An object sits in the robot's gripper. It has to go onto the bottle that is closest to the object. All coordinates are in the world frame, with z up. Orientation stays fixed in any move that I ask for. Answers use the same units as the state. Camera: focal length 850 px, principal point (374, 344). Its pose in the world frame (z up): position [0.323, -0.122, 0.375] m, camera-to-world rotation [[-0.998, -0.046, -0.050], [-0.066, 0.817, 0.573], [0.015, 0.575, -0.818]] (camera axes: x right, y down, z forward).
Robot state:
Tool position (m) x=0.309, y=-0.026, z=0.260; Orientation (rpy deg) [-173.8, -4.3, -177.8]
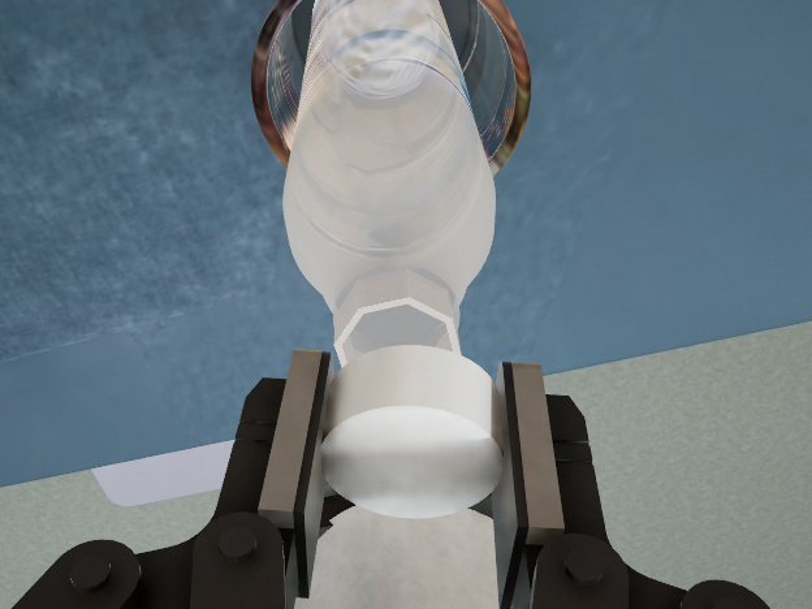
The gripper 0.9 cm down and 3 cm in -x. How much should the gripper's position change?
x=-0.030, y=0.000, z=-0.009
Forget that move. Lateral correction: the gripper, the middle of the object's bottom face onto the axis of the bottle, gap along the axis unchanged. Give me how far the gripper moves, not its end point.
x=0.002, y=0.002, z=0.000
